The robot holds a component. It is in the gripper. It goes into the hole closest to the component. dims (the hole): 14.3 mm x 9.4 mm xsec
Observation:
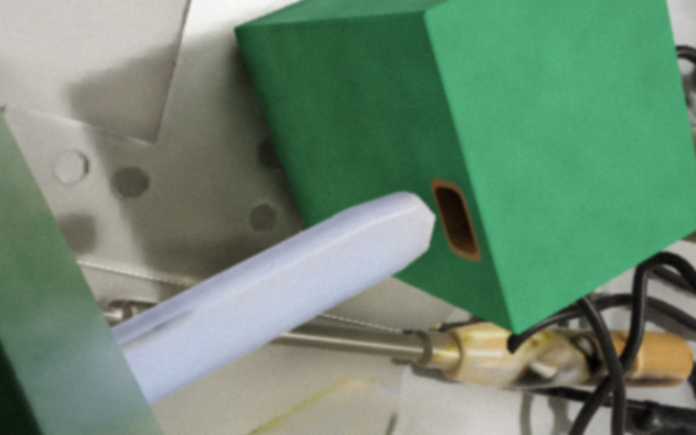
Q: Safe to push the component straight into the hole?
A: No. Shift the component 4.4 mm down in the image and 8.4 mm away from the camera. Then slide it straight in.

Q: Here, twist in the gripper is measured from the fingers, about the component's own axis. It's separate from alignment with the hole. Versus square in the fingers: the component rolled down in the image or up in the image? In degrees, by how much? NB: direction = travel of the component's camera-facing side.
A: 0°
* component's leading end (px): [426, 209]
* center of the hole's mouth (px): [455, 220]
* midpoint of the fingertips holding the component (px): [57, 406]
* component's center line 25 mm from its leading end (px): [311, 270]
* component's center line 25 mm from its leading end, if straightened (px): [310, 268]
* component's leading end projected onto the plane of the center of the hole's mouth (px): [463, 190]
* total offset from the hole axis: 9.4 mm
